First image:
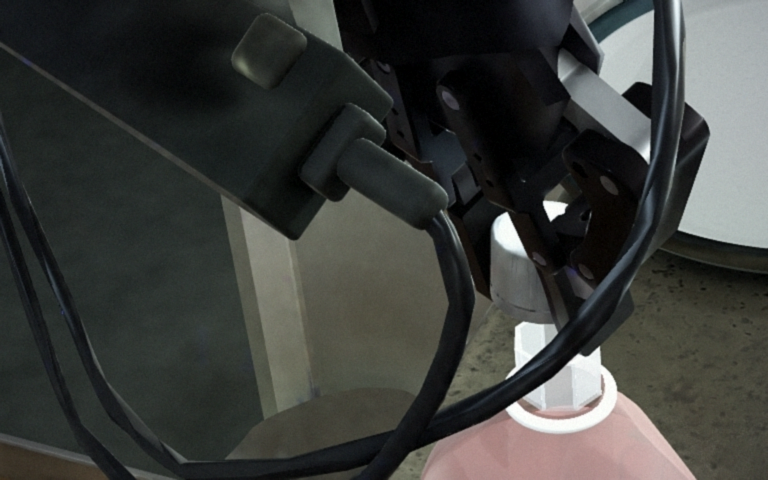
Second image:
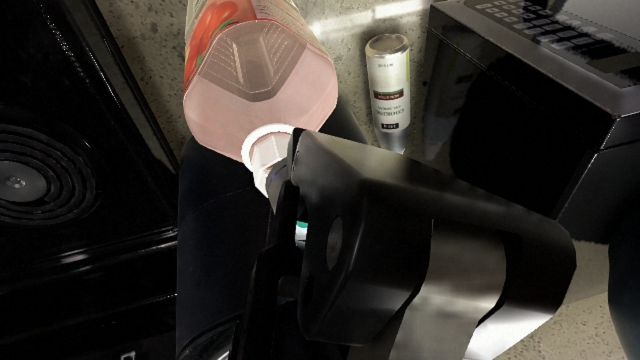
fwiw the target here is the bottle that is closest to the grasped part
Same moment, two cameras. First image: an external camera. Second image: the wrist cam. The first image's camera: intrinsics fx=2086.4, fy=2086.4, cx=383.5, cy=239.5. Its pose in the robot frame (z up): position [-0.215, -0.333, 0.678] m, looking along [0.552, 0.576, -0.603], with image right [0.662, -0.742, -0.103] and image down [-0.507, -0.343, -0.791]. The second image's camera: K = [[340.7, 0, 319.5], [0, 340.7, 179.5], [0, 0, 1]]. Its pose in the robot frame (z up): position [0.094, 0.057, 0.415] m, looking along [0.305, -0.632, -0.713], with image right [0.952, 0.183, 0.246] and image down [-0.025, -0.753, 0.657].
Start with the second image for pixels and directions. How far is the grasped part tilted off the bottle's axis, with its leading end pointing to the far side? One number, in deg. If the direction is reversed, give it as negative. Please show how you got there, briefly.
Leading end at (301, 179)
10 mm back along its center line: (309, 195)
If it were straight, that would be at (306, 195)
The difference has a component of 0.8 px to the far side
At about 1.71 px/mm, that's 0.8 / 1.71 = 0.5 mm
Its rear end leans asin(0.5 / 10) = 3° that way, so its leading end points to the near side
=> -3
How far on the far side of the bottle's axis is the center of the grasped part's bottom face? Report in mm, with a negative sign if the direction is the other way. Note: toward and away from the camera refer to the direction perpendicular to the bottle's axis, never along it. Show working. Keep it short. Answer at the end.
The second image: leading end at (301, 179), bottle at (283, 179)
The first image: leading end at (546, 292), bottle at (557, 336)
Let g be the gap along the axis, d the offset away from the second image's camera, and s the offset to the right in the second image
s ≈ 7.8 mm
In the second image it looks 1.8 mm out along the axis: 0.68 g + 0.74 d - 0.03 s = 1.8
In the first image it looks 12.6 mm out along the axis: 0.76 g - 0.23 d + 0.6 s = 12.6
Solving: g = 8.8 mm, d = -5.3 mm
=> -5.3
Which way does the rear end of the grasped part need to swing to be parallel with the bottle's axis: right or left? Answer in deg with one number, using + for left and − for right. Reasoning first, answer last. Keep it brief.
Leading end at (301, 179)
10 mm back along its center line: (309, 195)
If it were straight, that would be at (306, 195)
The difference has a component of 2.2 px right
At about 2.48 px/mm, that's 2.2 / 2.48 = 0.9 mm
Its rear end leans asin(0.9 / 10) = 5° that way, so its leading end points left
=> 5
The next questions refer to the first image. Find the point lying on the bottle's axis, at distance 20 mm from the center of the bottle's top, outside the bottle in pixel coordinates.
(553, 280)
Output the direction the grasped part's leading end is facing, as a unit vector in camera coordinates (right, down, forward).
[0.03, 0.83, 0.55]
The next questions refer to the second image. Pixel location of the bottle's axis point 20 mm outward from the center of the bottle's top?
(291, 211)
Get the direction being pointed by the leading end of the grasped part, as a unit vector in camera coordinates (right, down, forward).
[-0.34, -0.66, 0.67]
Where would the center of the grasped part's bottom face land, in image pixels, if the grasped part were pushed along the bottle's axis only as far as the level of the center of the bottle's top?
(297, 166)
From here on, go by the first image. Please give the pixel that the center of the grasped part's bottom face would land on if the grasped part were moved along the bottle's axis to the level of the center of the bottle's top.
(548, 316)
